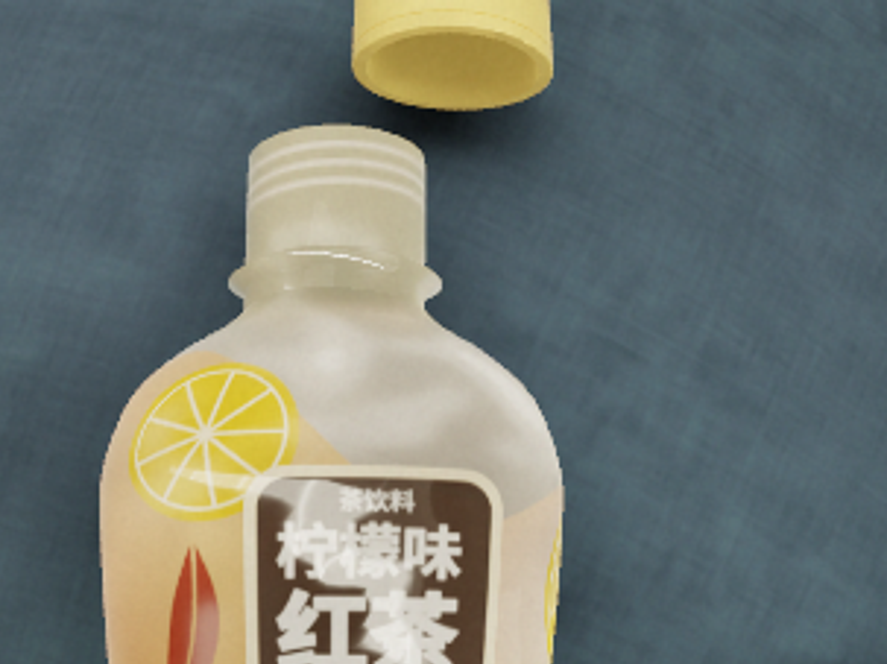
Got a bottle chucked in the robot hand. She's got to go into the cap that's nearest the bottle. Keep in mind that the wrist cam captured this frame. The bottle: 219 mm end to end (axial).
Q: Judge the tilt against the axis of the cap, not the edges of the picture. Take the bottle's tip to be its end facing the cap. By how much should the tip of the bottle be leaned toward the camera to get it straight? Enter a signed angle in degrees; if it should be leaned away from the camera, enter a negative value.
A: 4°
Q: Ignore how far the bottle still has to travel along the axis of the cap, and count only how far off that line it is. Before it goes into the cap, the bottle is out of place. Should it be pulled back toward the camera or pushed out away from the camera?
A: Pushed out
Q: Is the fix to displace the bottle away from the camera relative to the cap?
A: Yes
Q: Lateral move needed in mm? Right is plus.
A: 17.3 mm
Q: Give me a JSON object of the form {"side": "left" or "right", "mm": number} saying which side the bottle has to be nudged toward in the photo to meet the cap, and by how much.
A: {"side": "right", "mm": 17.3}
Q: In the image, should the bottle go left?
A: No
